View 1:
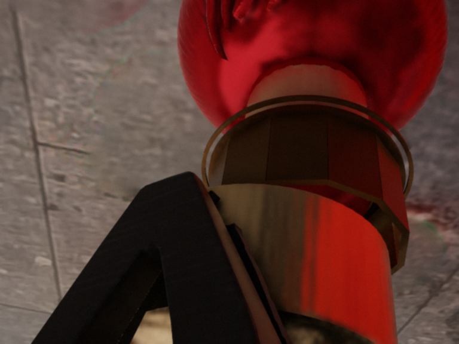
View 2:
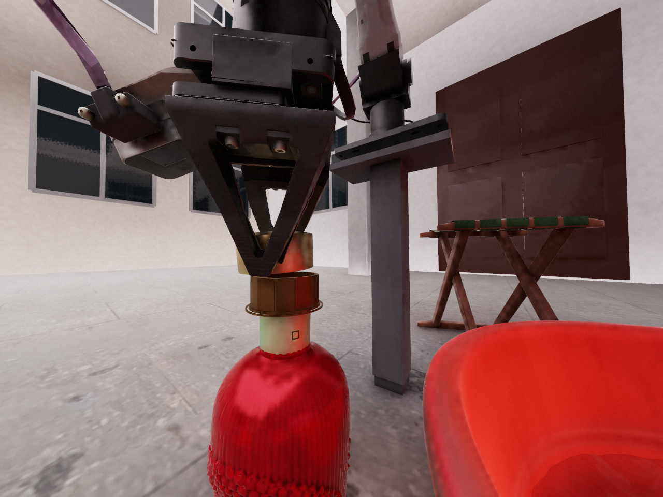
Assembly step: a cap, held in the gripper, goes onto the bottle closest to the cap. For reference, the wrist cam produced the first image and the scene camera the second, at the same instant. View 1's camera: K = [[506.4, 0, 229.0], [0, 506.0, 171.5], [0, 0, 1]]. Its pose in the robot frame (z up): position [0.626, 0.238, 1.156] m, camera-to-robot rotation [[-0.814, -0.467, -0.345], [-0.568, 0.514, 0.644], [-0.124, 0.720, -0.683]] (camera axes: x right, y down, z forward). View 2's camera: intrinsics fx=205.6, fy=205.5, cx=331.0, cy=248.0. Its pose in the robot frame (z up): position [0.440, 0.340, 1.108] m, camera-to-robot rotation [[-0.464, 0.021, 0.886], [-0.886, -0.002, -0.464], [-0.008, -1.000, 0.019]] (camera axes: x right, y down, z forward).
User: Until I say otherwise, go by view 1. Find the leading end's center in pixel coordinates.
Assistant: (265, 255)
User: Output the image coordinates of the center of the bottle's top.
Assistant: (301, 248)
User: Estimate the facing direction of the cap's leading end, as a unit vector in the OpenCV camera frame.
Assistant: [0.14, -0.77, 0.62]
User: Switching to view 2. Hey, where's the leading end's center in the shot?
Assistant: (277, 268)
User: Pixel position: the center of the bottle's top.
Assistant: (285, 274)
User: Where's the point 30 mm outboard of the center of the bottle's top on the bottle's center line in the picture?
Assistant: (285, 227)
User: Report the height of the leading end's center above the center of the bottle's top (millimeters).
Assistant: 3.2
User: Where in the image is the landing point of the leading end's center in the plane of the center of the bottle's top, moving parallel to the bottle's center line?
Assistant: (277, 273)
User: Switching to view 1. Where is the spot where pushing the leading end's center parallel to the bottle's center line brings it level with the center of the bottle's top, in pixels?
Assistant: (266, 243)
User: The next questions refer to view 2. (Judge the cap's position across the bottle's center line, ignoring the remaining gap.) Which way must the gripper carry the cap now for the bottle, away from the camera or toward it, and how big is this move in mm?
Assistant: Toward the camera, 5.3 mm.
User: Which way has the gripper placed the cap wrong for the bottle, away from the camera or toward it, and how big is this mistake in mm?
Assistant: Away from the camera, 5.3 mm.
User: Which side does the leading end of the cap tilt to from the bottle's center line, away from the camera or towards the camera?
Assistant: Away
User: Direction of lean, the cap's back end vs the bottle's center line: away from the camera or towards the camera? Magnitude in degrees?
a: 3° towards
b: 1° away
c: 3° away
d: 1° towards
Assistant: a
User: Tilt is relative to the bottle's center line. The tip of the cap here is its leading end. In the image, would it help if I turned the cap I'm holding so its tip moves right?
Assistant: No
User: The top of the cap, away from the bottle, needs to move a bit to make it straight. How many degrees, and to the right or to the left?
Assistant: 4° to the right
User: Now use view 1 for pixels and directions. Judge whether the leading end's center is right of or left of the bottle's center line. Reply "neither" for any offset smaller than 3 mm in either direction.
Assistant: Left
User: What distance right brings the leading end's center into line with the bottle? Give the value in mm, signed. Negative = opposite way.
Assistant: 7.3
